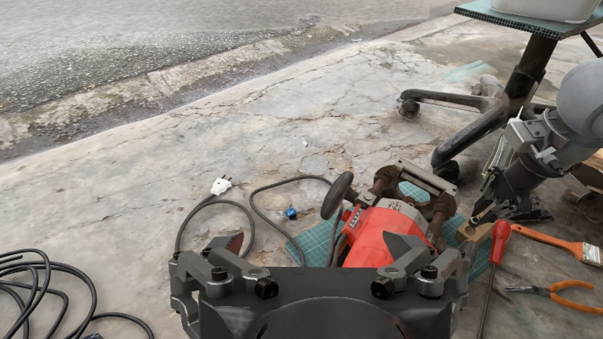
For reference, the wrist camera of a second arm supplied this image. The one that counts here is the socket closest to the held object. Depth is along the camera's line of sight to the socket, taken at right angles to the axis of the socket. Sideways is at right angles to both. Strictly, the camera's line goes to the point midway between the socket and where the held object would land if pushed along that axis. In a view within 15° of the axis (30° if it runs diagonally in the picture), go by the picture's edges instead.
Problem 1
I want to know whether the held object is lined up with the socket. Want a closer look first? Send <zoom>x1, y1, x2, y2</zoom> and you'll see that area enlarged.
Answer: <zoom>430, 180, 530, 280</zoom>
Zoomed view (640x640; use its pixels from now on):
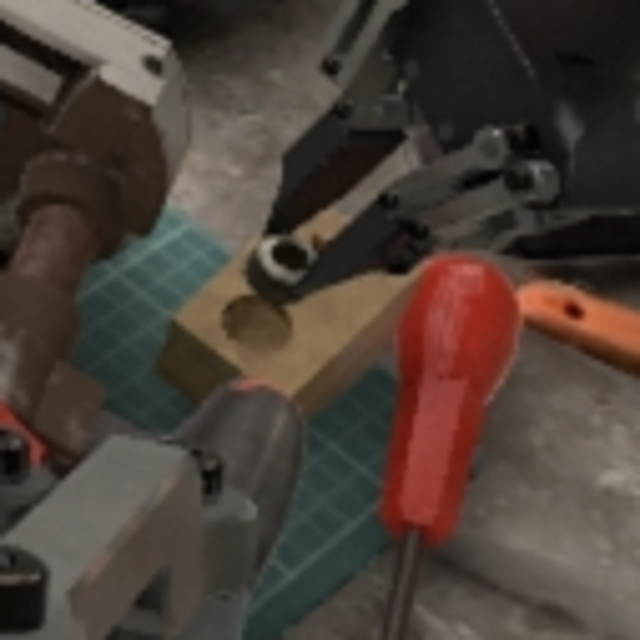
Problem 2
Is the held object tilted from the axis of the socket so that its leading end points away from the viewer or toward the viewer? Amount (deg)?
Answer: Can't tell exactly from this view: probably between 30.0° toward and 2.0° away. I'd look again from closer, or from another side.
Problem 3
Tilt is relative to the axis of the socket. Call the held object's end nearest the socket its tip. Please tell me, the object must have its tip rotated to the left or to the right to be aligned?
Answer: To the right.
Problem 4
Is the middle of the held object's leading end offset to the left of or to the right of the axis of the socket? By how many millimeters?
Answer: right, 2.4 mm
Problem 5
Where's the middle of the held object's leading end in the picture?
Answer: (276, 277)
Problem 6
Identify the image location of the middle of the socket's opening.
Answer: (257, 322)
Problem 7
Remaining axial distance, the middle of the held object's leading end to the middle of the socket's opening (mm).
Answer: Hard to tell at this size: probably 18 to 95 mm. A closer look would help.
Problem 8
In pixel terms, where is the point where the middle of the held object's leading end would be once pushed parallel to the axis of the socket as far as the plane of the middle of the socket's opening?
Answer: (266, 320)
